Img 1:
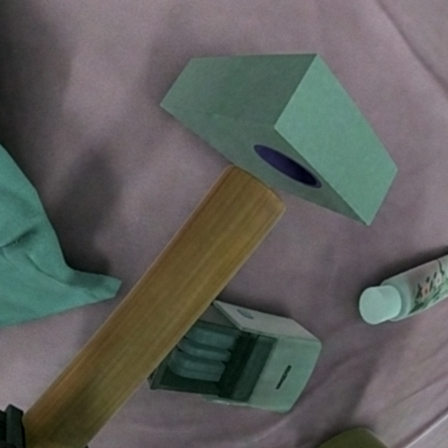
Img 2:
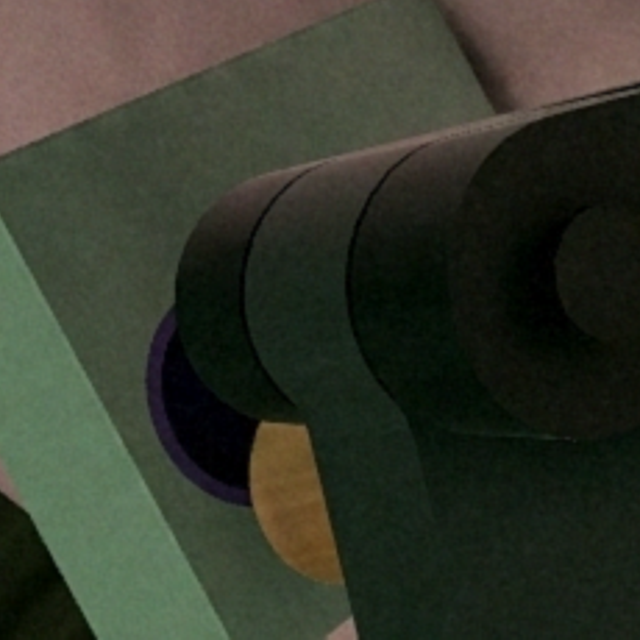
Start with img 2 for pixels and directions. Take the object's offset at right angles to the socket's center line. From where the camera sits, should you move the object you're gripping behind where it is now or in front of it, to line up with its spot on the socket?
Behind
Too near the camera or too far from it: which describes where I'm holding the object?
Too near the camera.
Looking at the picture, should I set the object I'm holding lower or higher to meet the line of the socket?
higher
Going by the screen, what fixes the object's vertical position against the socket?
Bring it higher
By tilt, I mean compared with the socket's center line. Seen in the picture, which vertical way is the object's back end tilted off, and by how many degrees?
Down, 3.6°
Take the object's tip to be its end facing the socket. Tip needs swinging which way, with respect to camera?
Away from the camera.
